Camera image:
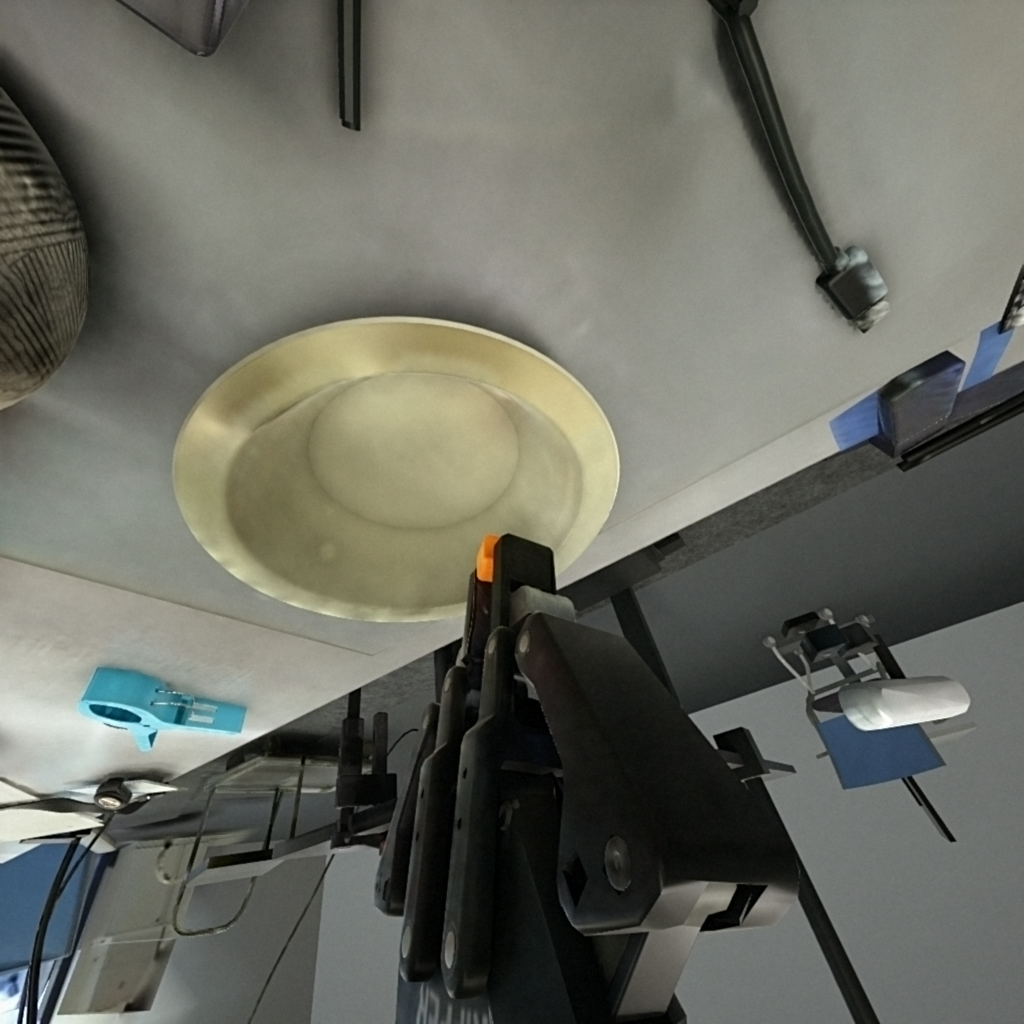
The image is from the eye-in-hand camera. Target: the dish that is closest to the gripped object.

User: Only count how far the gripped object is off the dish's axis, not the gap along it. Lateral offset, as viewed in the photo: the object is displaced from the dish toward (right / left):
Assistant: Right
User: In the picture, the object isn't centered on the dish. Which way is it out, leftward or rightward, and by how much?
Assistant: Rightward, 30.6 mm
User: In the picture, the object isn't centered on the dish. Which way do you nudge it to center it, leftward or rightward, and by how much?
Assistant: Leftward, 30.6 mm
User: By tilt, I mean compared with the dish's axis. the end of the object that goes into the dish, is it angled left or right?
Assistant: right
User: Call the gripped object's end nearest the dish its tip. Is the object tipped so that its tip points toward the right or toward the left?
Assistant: Its tip points toward the right.
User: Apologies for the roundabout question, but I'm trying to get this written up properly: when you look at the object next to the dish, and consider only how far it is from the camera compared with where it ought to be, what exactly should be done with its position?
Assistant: Move it closer to the camera
